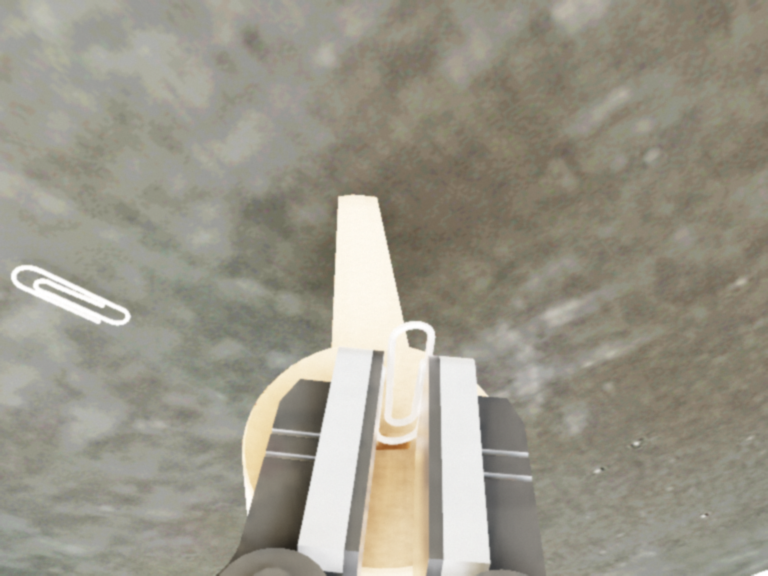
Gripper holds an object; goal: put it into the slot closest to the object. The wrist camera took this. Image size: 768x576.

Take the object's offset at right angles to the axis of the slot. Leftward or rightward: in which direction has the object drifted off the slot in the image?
Rightward
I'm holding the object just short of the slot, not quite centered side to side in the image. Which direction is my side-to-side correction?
Leftward.
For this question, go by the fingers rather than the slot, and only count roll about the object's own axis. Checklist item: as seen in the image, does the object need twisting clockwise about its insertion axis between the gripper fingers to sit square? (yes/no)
Yes
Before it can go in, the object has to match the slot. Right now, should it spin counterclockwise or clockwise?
clockwise
